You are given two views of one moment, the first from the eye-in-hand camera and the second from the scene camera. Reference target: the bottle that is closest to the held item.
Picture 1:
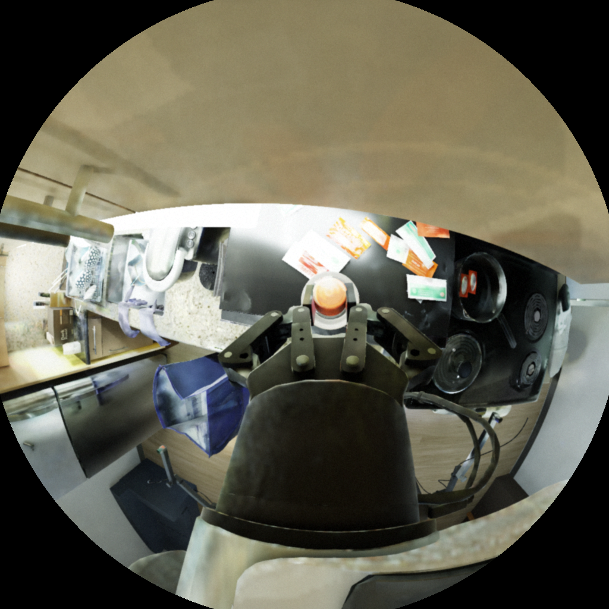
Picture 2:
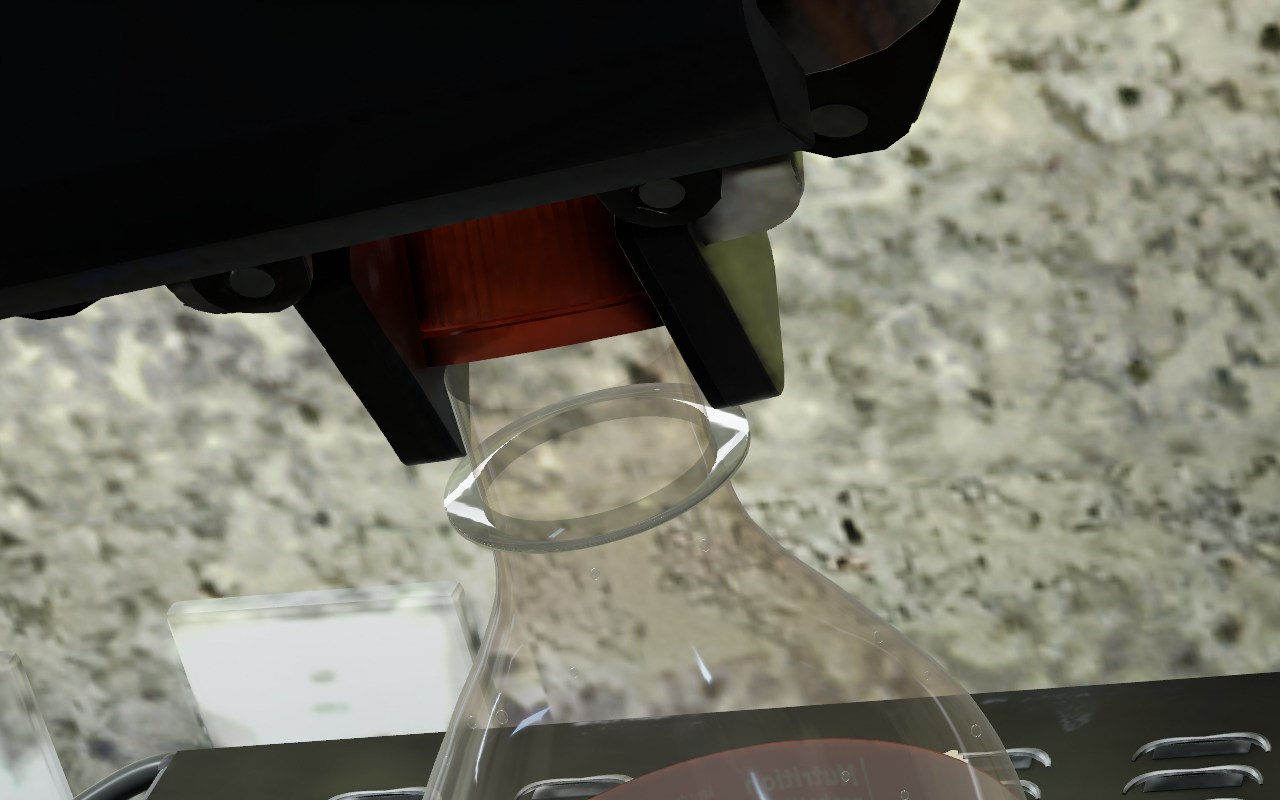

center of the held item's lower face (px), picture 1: (330, 300)
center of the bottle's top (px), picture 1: (329, 300)
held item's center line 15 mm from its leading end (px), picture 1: (329, 293)
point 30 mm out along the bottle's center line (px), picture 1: (329, 301)
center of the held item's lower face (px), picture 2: (565, 339)
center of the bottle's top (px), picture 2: (593, 457)
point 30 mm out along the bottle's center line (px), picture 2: (517, 202)
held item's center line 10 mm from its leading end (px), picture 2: (547, 244)
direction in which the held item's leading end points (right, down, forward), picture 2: [0.18, 0.98, 0.06]
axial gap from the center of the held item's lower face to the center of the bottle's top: 13.6 mm
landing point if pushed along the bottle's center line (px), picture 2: (599, 453)
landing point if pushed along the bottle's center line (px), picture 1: (330, 300)
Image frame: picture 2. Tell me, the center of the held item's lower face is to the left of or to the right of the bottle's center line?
right
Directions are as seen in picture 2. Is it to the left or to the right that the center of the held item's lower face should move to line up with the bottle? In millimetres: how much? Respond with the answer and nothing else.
left, 0.7 mm
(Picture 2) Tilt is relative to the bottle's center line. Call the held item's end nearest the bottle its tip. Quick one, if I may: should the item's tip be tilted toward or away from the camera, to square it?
Away
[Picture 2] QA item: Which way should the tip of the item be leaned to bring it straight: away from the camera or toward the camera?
The tip should be leaned 22° away from the camera.
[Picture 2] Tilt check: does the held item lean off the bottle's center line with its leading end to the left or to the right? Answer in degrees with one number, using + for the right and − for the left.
-6
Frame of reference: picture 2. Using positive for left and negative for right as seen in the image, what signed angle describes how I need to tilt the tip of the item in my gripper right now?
-6°
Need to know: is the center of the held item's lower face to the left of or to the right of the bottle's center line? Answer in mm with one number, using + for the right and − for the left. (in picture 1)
0.5
